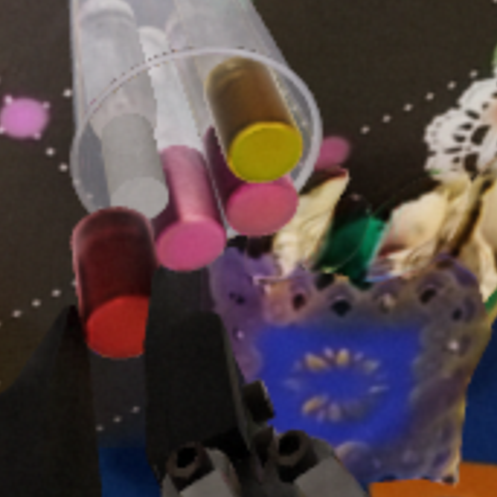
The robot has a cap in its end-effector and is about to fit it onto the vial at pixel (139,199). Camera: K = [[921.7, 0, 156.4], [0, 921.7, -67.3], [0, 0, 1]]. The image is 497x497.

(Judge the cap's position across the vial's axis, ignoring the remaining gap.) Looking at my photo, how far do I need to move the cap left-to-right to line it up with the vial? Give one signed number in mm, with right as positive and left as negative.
+7.1 mm

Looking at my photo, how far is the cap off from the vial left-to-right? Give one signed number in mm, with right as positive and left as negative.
-7.1 mm

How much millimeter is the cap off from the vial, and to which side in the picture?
7.1 mm to the left

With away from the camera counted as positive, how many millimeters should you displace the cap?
-2.2 mm
